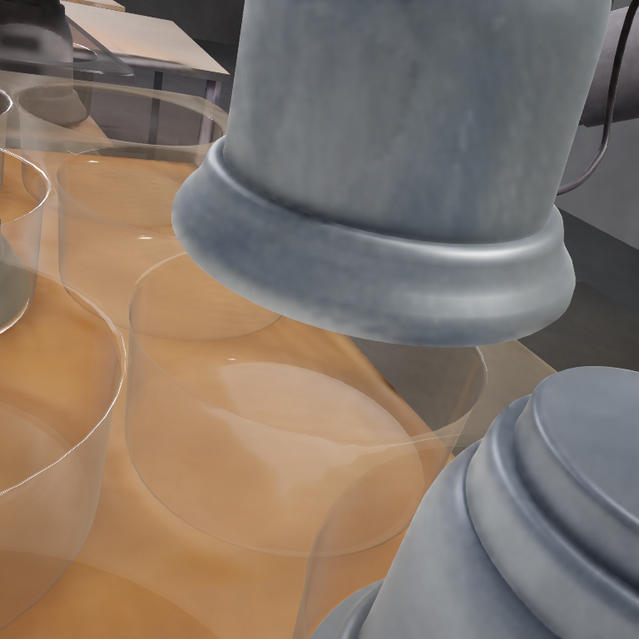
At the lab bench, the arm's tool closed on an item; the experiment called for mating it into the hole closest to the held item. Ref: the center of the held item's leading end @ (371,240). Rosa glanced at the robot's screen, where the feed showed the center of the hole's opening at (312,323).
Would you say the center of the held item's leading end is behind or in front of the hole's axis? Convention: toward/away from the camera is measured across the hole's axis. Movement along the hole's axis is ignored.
in front
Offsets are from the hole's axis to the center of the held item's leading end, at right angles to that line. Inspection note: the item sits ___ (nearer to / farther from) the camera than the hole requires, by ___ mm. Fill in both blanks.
Nearer to, 20 mm
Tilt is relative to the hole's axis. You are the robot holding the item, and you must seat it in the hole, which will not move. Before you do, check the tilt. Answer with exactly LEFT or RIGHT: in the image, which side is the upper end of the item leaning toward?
LEFT
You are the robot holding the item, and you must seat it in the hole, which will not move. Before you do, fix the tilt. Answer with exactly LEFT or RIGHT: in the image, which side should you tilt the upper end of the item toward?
RIGHT
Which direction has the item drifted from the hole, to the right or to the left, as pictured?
It has drifted to the right.
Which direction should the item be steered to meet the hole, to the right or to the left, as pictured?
It should be steered to the left.
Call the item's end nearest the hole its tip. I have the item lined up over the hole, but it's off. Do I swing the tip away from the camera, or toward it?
Toward the camera.
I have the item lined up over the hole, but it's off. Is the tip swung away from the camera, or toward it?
Away from the camera.
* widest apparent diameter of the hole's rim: 363 px
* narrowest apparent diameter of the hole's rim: 174 px
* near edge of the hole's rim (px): (279,427)
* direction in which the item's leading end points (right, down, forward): [-0.16, 0.85, 0.50]
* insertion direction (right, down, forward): [-0.22, 0.86, 0.46]
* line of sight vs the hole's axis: 62°
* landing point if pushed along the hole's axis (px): (336,366)
